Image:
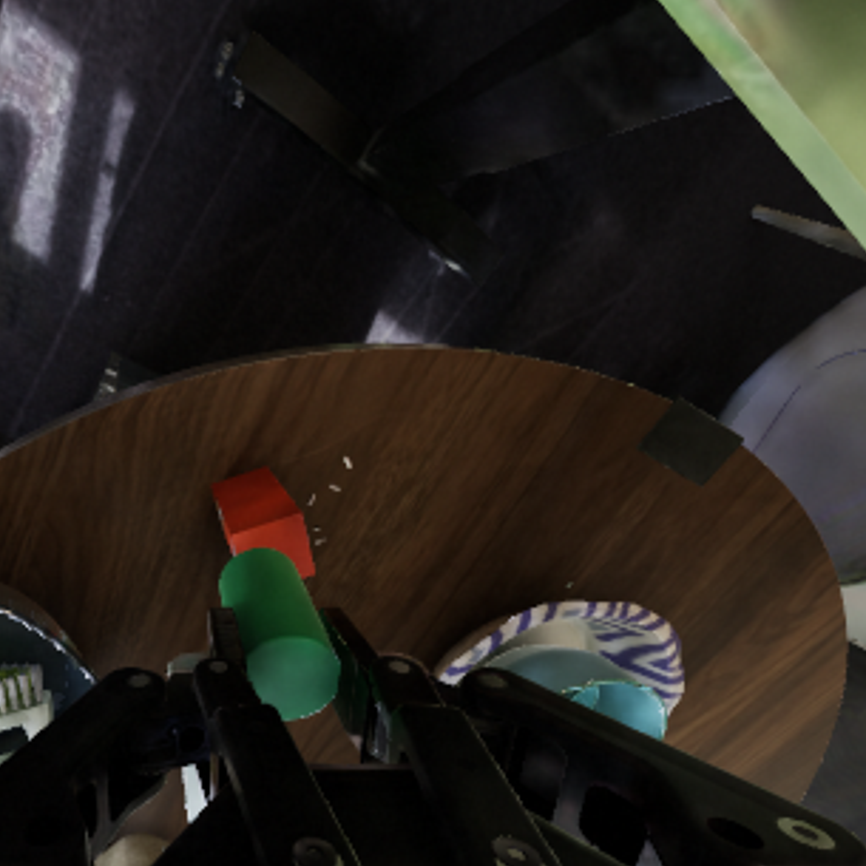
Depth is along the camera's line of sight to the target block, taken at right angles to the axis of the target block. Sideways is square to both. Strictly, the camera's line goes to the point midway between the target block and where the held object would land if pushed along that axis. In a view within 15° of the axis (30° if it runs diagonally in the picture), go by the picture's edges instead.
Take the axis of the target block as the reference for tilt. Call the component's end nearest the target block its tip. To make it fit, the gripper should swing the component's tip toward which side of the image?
Left
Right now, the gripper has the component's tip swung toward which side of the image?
Right
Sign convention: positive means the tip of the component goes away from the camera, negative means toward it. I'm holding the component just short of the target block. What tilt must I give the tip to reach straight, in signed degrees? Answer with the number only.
-3.1
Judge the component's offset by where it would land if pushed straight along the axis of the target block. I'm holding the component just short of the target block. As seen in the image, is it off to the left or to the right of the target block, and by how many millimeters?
To the left, 9.7 mm
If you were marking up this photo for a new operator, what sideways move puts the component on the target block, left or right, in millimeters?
Right, 9.7 mm
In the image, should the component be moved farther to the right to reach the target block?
Yes
